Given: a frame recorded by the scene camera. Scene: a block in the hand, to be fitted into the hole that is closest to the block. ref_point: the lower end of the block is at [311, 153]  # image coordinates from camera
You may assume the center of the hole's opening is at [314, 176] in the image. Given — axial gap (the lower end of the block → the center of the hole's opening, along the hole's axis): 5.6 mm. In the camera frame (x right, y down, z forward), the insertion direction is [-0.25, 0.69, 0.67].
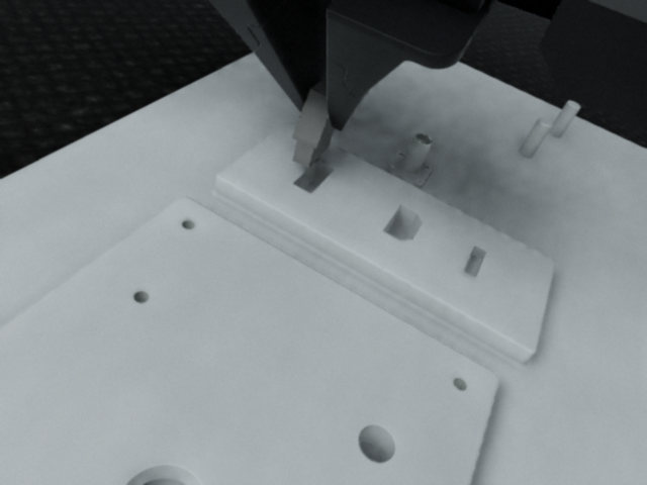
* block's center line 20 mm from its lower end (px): [324, 104]
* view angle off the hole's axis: 54 deg
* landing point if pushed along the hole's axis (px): [307, 165]
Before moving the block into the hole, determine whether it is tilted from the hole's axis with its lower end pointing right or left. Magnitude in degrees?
right, 1 deg
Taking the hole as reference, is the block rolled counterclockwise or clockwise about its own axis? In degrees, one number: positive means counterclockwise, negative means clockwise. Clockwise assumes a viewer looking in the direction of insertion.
3
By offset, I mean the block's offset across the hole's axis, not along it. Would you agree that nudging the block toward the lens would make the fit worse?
No
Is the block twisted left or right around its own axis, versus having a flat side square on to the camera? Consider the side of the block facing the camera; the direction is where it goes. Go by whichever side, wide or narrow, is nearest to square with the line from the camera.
left
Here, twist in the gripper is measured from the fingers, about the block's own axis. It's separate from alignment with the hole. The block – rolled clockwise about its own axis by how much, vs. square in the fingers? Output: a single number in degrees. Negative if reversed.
-2
